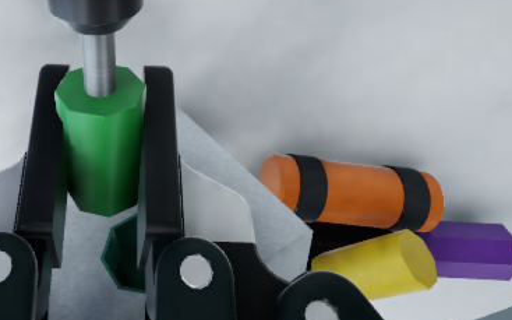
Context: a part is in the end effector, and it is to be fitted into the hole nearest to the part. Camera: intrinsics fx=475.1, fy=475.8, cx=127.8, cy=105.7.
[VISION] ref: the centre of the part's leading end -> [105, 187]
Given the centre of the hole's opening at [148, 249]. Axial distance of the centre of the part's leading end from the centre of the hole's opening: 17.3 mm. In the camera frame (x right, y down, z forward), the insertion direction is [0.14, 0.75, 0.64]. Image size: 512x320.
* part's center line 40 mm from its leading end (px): [97, 31]
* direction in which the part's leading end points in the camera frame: [0.01, 0.78, 0.63]
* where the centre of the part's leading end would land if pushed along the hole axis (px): [117, 232]
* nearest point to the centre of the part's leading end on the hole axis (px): [139, 204]

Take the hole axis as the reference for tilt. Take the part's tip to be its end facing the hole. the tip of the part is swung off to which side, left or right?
left

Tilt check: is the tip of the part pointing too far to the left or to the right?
left

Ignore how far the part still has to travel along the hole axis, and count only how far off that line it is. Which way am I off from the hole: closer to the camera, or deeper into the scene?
Deeper into the scene.

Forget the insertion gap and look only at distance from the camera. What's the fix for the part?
Move it toward the camera.
